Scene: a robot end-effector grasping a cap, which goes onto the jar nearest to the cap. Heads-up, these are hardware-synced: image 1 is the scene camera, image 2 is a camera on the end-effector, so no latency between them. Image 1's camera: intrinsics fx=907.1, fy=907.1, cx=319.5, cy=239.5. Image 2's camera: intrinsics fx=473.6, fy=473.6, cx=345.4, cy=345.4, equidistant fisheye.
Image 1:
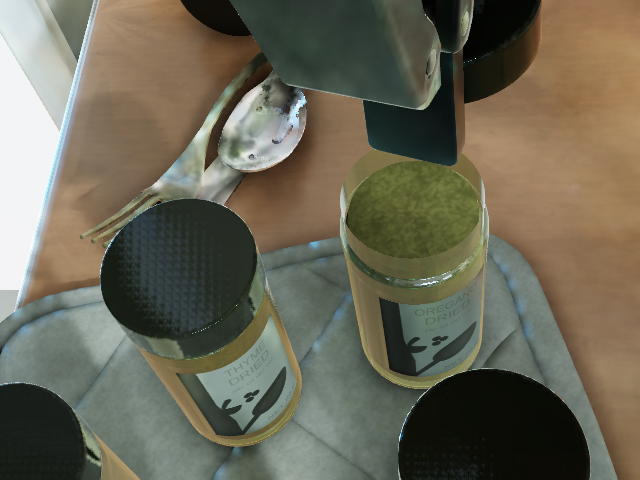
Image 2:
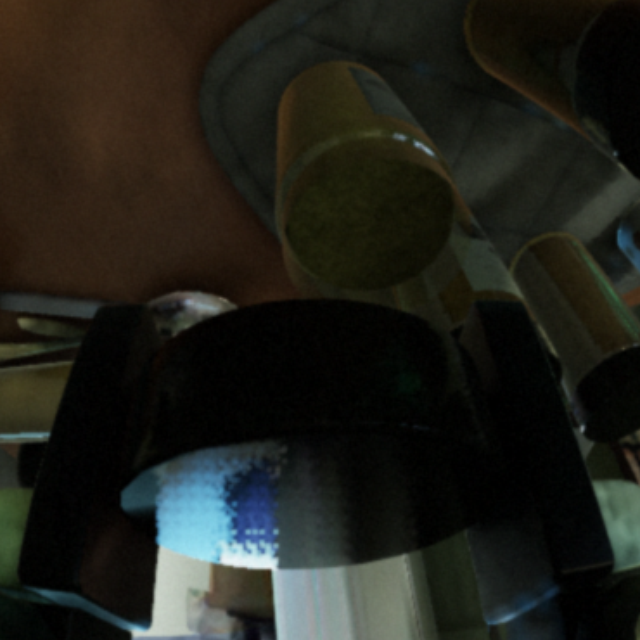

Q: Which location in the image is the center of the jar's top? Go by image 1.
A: (412, 213)
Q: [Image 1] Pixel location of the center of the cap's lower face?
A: (447, 37)
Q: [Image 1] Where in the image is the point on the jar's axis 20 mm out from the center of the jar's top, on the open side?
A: (410, 172)
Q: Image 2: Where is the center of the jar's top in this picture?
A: (372, 225)
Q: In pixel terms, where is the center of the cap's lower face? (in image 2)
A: (308, 423)
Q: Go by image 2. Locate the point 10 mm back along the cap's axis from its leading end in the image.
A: (313, 496)
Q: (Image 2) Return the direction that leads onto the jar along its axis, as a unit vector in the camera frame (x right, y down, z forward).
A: [-0.11, -0.71, 0.69]
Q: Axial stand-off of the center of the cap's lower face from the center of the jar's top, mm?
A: 54.8 mm
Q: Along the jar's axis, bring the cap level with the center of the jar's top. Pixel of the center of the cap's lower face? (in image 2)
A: (295, 207)
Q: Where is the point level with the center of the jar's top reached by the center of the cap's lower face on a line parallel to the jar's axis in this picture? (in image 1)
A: (448, 171)
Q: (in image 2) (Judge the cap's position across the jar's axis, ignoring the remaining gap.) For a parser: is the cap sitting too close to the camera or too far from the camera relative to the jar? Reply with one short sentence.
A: It is too close to the camera.
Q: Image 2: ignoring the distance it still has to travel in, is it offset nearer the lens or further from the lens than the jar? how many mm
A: nearer the lens, 8.0 mm
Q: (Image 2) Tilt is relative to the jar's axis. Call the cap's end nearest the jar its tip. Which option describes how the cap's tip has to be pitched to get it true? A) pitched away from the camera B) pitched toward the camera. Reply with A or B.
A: A
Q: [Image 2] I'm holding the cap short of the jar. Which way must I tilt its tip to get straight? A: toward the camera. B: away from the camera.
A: B
